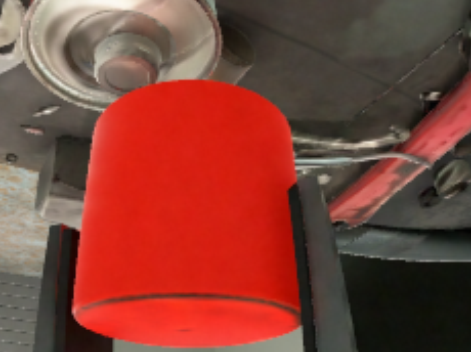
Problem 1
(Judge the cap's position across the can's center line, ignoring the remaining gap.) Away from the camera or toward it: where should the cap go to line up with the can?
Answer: Away from it
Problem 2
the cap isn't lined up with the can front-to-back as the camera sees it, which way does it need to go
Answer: back, away from the camera
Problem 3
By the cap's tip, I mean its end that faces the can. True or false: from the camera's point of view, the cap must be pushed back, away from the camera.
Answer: True
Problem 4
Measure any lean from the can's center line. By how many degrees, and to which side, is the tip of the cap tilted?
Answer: 3° to the right
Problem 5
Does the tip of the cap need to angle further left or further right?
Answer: Further left
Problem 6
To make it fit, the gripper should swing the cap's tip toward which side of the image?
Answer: Left
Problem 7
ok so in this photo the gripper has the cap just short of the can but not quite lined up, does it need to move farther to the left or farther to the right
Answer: farther to the left
